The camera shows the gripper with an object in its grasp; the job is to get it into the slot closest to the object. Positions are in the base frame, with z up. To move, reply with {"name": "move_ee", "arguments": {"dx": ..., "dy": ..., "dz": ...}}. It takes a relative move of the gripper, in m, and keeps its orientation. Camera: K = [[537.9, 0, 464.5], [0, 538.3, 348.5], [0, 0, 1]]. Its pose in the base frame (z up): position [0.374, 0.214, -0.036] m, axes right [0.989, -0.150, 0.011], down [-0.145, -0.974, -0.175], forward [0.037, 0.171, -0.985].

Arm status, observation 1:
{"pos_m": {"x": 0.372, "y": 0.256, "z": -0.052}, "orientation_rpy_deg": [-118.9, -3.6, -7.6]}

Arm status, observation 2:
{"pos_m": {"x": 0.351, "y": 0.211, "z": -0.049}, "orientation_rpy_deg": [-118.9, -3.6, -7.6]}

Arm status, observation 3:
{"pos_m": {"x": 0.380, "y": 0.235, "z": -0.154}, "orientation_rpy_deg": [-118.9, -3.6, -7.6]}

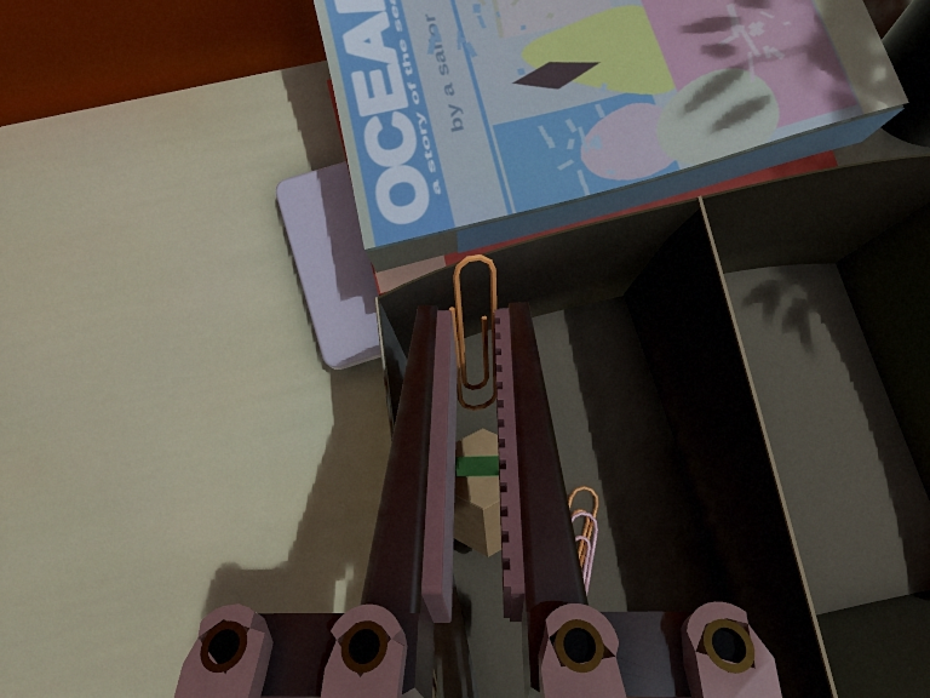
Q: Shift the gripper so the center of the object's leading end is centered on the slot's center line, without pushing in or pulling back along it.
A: {"name": "move_ee", "arguments": {"dx": -0.001, "dy": -0.003, "dz": 0.002}}
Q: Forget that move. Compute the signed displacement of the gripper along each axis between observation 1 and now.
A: {"x": 0.008, "y": -0.021, "z": -0.102}
